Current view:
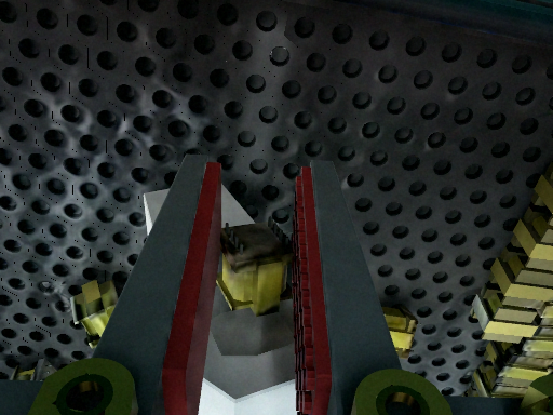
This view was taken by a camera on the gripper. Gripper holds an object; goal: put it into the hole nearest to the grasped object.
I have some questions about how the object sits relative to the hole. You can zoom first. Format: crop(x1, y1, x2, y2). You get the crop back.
crop(160, 180, 390, 410)
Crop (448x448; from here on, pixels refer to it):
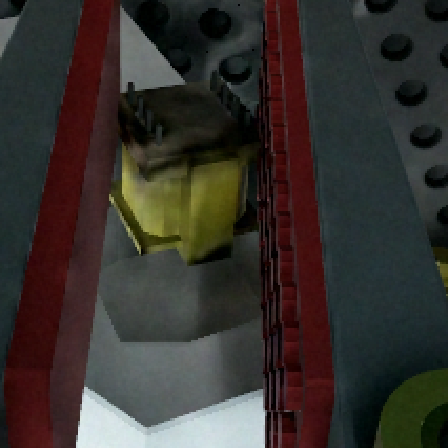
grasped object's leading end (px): (182, 218)
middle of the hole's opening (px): (179, 259)
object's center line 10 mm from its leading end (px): (185, 146)
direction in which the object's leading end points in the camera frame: [-0.06, 0.89, 0.45]
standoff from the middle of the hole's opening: 1.3 mm
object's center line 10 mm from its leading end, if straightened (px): (184, 153)
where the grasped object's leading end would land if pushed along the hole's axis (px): (182, 226)
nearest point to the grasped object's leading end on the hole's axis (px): (179, 251)
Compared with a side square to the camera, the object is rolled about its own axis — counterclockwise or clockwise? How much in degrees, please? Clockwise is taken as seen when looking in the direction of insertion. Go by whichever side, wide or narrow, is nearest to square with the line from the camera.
22° counterclockwise
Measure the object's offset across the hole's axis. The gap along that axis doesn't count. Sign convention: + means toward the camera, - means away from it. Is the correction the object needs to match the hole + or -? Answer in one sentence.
The correction is +.
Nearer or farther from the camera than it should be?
farther
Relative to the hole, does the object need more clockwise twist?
No.
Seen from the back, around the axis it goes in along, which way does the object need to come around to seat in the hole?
Counterclockwise
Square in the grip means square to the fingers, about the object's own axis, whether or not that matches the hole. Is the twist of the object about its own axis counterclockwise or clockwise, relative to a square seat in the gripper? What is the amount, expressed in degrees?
22° counterclockwise
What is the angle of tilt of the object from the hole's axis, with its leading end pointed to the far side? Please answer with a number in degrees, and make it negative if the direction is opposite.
-8
